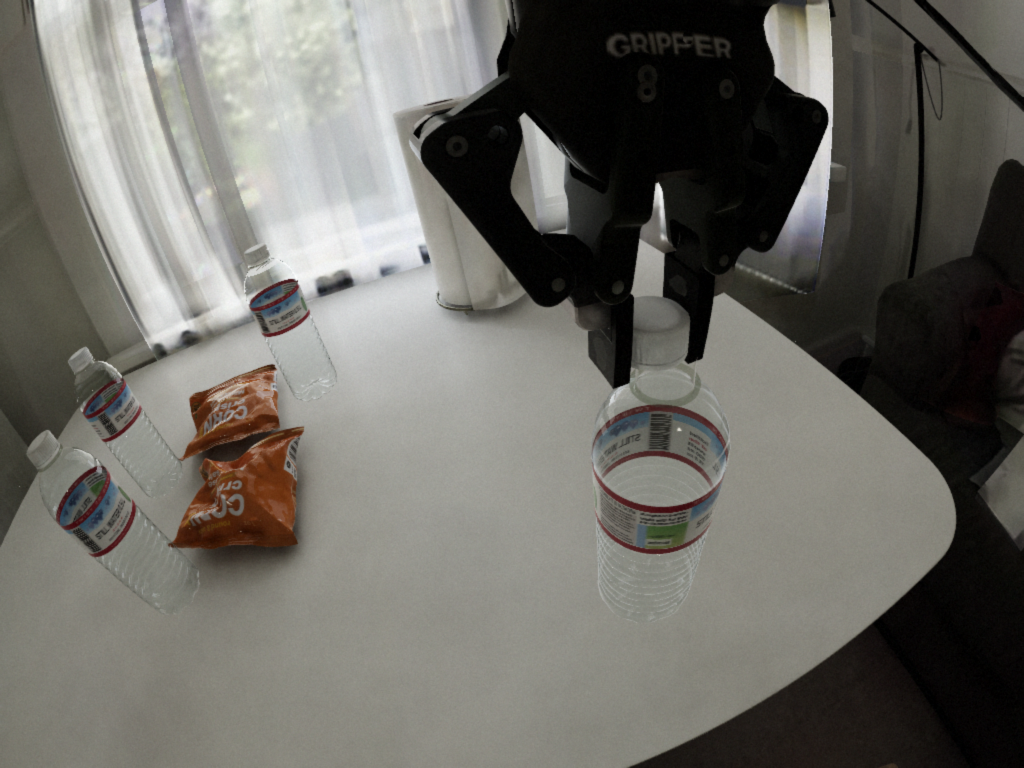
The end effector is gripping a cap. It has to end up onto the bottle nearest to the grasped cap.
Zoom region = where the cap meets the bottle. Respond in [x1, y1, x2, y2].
[530, 280, 740, 490]
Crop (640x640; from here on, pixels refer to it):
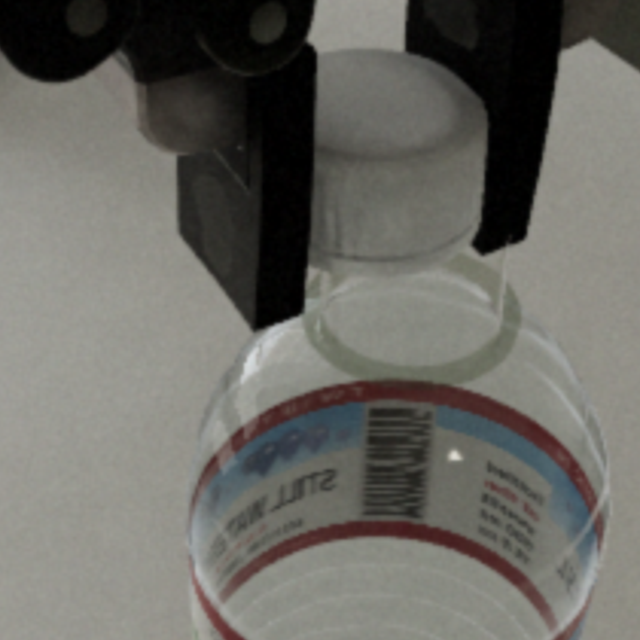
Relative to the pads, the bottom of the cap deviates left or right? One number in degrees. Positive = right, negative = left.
0
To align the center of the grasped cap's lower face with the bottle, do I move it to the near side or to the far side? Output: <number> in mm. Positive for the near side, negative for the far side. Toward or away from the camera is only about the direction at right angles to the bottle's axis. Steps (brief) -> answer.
Bottom at (366, 204), bottle at (411, 306)
Gap along the axis ≈ 18.6 mm
Pushed straight on, it lands at (364, 323)
Its miss has a component of 18.3 px to the near side
Scale that way ≈ 4.76 px/mm
Offset = 18.3 / 4.76 = 3.8 mm
=> -3.8
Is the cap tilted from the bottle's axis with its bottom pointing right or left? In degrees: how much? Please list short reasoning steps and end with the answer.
Bottom at (366, 204)
10 mm back along its center line: (370, 136)
If it were straight, that would be at (367, 135)
The difference has a component of 2.9 px right
At about 8.33 px/mm, that's 2.9 / 8.33 = 0.3 mm
Its upper end leans asin(0.3 / 10) = 2° that way, so its bottom points left
=> 2 degrees left
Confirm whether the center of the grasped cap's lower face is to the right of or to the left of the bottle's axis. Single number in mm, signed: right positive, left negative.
-6.3
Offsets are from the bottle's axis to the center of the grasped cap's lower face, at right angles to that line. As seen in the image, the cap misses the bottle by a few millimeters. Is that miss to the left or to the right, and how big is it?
To the left, 6.3 mm
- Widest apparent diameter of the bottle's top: 220 px
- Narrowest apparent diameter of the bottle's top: 138 px
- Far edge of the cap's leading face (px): (369, 140)
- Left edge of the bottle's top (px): (301, 301)
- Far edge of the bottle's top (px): (412, 240)
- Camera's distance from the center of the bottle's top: 18.9 cm
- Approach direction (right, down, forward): [0.16, 0.78, 0.61]
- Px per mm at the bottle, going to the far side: 4.7
